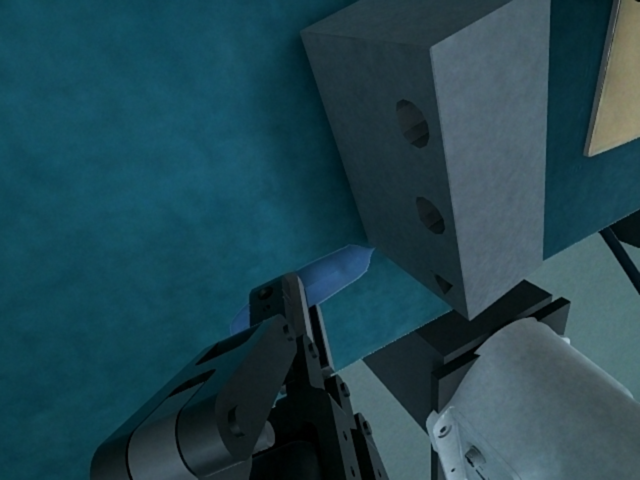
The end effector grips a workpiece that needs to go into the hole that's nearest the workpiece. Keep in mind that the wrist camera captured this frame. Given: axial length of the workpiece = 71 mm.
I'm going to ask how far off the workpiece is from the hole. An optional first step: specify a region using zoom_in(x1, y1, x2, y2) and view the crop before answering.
zoom_in(240, 150, 450, 360)
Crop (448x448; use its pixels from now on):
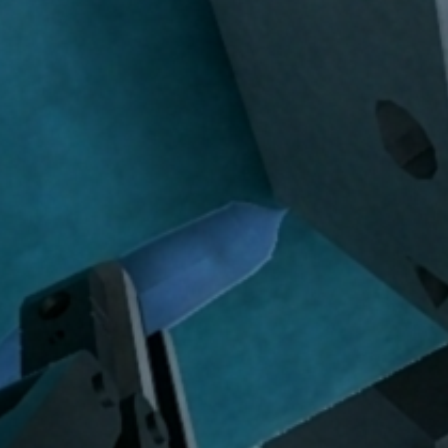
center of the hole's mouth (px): [403, 140]
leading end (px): [289, 208]
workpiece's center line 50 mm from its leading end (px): [70, 335]
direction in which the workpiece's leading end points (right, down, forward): [0.86, -0.50, 0.02]
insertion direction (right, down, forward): [0.82, -0.53, 0.22]
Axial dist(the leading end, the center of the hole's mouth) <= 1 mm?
no
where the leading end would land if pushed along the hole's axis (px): [390, 139]
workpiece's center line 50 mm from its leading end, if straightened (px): [77, 352]
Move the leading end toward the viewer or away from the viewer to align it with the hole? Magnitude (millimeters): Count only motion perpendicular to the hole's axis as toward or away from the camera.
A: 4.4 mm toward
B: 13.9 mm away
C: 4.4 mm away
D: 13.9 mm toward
A
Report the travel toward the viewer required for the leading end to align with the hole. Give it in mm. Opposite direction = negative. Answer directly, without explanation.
+4.4
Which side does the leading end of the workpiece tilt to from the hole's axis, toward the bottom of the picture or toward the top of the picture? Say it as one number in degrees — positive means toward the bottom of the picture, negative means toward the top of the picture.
+4
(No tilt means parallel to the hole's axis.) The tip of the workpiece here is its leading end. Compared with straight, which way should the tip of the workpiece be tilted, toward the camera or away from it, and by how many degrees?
Away from the camera, 11°
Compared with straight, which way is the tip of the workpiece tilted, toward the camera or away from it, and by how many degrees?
Toward the camera, 11°
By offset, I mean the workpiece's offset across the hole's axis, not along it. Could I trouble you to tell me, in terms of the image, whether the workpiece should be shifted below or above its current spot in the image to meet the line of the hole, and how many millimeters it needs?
Below, 1.8 mm
